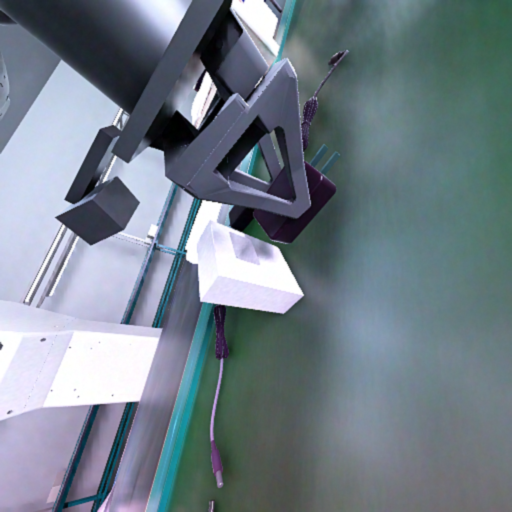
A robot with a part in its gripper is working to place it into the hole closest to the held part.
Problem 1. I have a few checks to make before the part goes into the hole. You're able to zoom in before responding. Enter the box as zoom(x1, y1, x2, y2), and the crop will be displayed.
zoom(200, 120, 390, 310)
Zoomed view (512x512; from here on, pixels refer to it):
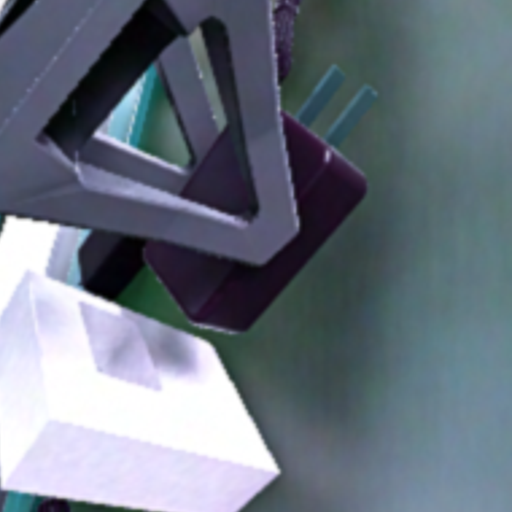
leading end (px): (188, 296)
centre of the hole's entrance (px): (119, 344)
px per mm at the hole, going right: 2.9
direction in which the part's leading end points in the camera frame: [-0.55, 0.69, 0.47]
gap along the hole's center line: 27.4 mm
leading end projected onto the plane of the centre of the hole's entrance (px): (144, 355)
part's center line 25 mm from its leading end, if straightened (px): (235, 235)
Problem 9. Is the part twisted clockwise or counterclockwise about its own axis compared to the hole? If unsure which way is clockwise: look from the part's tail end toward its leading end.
counterclockwise
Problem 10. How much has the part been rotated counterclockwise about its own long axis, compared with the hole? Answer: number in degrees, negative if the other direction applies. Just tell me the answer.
14
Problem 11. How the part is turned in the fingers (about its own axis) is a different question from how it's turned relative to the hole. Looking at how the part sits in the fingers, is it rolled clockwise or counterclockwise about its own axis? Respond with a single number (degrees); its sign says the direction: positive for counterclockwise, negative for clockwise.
18
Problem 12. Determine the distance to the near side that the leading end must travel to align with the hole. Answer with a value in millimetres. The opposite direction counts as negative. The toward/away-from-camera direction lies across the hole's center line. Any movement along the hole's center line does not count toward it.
5.2
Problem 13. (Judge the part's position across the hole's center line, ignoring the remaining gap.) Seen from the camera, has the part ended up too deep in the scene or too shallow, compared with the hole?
Too deep
